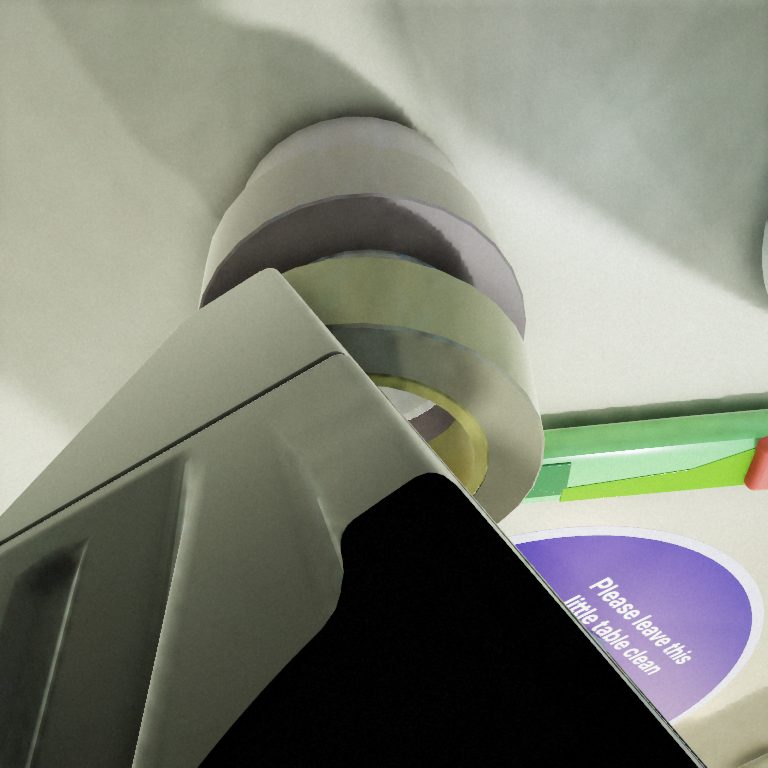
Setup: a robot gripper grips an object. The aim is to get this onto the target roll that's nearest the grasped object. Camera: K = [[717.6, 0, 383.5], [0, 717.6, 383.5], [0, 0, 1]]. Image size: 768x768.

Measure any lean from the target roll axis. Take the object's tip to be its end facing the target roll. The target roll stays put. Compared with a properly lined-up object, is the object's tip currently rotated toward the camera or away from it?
The tip is rotated 4° toward the camera.

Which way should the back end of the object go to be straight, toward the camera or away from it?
Toward the camera, by 4°.

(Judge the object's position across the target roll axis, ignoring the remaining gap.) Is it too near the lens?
No

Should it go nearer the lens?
Yes

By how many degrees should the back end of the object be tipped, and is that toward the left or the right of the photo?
8°, toward the right.

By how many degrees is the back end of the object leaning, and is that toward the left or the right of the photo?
8°, toward the left.
